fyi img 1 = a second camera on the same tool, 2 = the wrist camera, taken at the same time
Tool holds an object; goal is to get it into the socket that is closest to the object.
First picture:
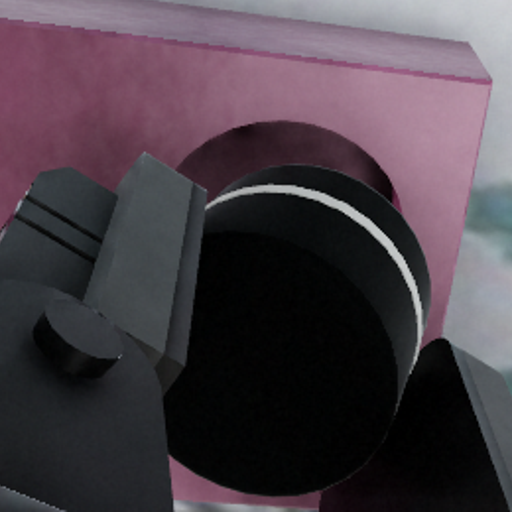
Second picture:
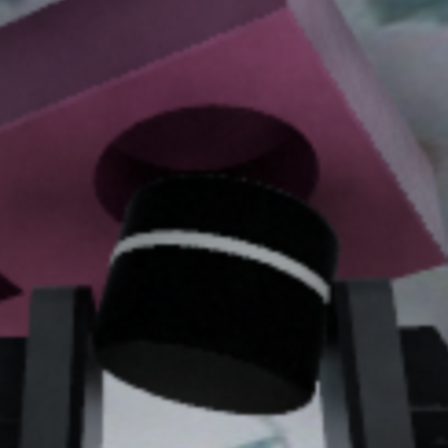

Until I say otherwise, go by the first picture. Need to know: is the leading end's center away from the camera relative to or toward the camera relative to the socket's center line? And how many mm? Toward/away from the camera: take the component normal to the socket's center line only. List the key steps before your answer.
The first picture: leading end at (312, 274), socket at (278, 240)
The second picture: leading end at (235, 220), socket at (206, 180)
Let g be the gap along the axis, d the offset away from the first picture's camera, and s the offset to the right in the first picture
s ≈ 3.5 mm
In the first picture it looks 3.9 mm out along the axis: 0.43 g + 0.9 d - 0.03 s = 3.9
In the second picture it looks 5.2 mm out along the axis: 0.8 g + 0.48 d - 0.36 s = 5.2
Solving: g = 7.6 mm, d = 0.8 mm
So: away, 0.8 mm
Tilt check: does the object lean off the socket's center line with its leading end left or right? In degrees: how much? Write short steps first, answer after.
Leading end at (312, 274)
20 mm back along its center line: (252, 369)
If it were straight, that would be at (322, 373)
The difference has a component of 70.1 px left
At about 10.85 px/mm, that's 70.1 / 10.85 = 6.5 mm
Its tail end leans asin(6.5 / 20) = 19° that way, so its leading end points right
So: right, 19°
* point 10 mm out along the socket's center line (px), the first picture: (280, 280)
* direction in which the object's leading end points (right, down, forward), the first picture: [0.23, -0.32, 0.92]
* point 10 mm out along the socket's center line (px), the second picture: (210, 245)
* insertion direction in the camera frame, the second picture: [-0.04, -0.88, 0.47]
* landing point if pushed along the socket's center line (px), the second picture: (231, 172)
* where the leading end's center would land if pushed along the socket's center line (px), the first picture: (309, 245)
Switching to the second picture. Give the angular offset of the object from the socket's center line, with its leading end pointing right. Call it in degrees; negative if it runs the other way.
16
